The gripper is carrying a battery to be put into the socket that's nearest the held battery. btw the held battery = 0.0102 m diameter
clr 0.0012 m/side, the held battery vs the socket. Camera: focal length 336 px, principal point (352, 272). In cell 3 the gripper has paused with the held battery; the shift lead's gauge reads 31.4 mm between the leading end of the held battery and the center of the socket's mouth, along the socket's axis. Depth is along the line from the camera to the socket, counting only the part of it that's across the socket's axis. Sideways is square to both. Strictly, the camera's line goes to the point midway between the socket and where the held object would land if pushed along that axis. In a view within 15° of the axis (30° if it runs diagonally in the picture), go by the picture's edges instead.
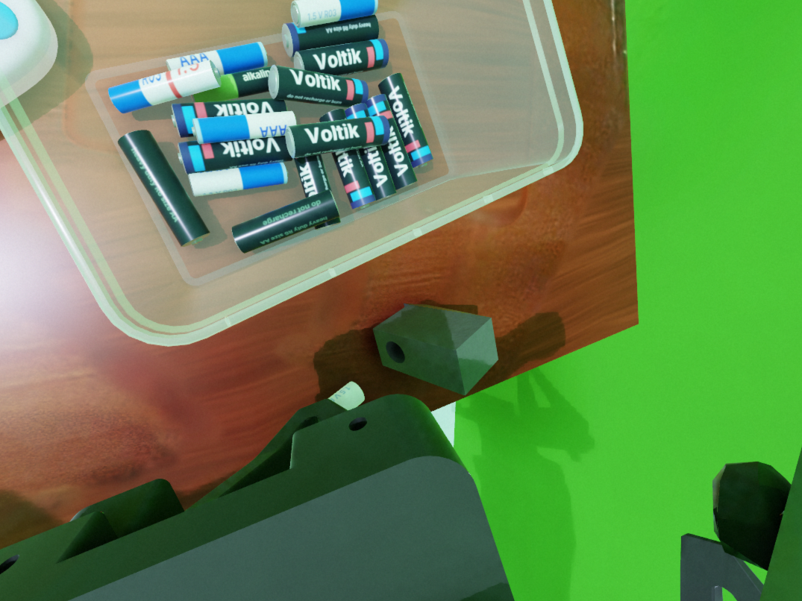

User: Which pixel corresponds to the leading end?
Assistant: (357, 390)
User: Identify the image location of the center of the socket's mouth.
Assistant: (395, 352)
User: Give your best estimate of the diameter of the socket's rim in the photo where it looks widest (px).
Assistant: 26 px
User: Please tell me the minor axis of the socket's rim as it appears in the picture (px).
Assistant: 14 px
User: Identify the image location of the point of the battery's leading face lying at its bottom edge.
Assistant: (364, 400)
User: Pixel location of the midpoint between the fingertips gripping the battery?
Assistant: (319, 419)
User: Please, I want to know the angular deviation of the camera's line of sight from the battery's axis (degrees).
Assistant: 64 degrees
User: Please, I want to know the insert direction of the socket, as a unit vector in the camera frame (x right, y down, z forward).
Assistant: [0.73, -0.37, 0.58]
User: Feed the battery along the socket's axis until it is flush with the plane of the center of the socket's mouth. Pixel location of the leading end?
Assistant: (402, 355)
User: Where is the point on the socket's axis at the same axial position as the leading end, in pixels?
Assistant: (350, 386)
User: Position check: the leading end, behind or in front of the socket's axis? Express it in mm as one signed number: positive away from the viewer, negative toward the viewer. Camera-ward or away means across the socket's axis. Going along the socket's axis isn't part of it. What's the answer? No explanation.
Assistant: -3
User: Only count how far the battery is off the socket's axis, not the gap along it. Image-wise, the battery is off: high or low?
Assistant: Low
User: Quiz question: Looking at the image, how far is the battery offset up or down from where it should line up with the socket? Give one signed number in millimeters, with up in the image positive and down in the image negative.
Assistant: -3 mm
